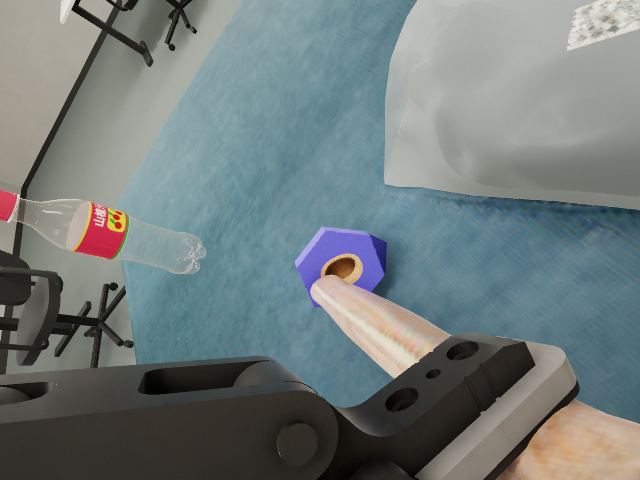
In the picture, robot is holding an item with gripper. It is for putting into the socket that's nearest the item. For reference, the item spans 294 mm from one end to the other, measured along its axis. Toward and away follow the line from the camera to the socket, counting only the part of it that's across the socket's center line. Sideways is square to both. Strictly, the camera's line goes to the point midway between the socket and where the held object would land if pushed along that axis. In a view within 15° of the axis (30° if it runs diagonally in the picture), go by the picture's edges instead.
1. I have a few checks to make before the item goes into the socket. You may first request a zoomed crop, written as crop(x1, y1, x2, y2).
crop(230, 250, 400, 420)
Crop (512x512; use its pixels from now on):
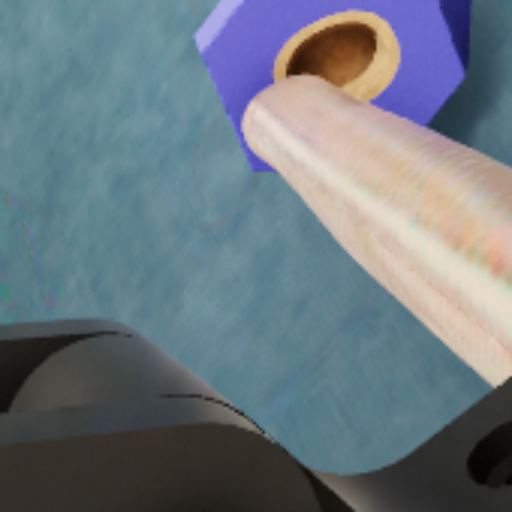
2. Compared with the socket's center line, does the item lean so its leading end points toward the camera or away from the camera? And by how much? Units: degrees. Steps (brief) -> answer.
Leading end at (291, 117)
50 mm back along its center line: (329, 145)
If it were straight, that would be at (332, 196)
The difference has a component of 41.4 px toward the camera
At about 4.0 px/mm, that's 41.4 / 4.0 = 10.4 mm
Its tail end leans asin(10.4 / 50) = 12° that way, so its leading end points away from the camera
Answer: away, 12 degrees
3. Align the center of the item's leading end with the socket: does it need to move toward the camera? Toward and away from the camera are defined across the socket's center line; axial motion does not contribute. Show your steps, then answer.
Leading end at (291, 117), socket at (337, 65)
Gap along the axis ≈ 4.1 mm
Pushed straight in, it lands at (288, 112)
Its miss has a component of 13.9 px away from the camera
Scale that way ≈ 3.39 px/mm
Offset = 13.9 / 3.39 = 4.1 mm
Answer: yes
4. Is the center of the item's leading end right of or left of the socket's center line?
left
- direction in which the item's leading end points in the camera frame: [-0.16, 0.00, 0.99]
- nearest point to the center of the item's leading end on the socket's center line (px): (340, 70)
